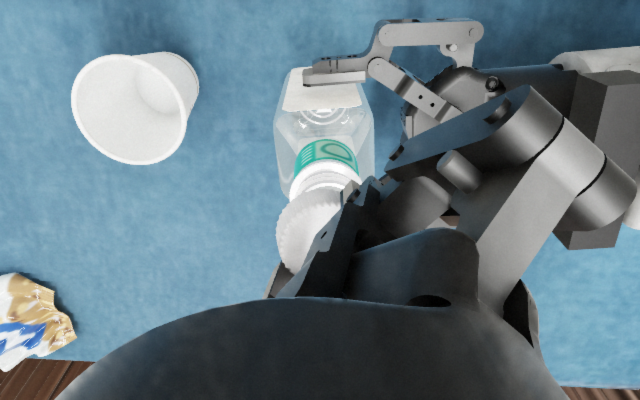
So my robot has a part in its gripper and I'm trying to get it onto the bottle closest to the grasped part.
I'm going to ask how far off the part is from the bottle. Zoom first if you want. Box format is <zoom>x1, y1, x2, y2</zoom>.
<zoom>210, 140, 370, 300</zoom>
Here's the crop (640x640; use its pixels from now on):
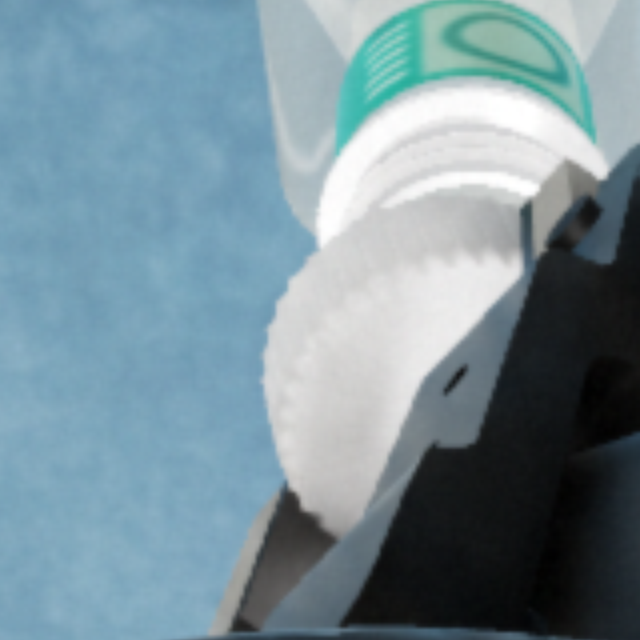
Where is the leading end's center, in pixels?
(439,355)
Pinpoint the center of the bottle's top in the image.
(472,289)
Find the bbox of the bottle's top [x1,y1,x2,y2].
[341, 170, 602, 398]
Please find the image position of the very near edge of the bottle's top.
(469,170)
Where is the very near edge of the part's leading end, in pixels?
(432,191)
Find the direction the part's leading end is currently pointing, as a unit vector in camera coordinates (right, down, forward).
[-0.19, -0.41, 0.89]
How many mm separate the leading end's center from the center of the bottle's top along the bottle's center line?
22.1 mm
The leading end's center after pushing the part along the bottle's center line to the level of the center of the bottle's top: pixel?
(438,253)
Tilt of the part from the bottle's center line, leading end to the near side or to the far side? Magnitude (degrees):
far side, 3°
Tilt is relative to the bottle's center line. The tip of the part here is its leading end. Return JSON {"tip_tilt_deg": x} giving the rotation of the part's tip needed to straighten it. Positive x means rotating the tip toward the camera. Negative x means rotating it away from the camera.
{"tip_tilt_deg": 3}
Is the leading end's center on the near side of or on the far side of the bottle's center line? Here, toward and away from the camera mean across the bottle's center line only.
near side
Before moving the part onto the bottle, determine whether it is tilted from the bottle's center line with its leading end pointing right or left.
left
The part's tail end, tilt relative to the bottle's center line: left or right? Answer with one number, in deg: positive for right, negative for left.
11
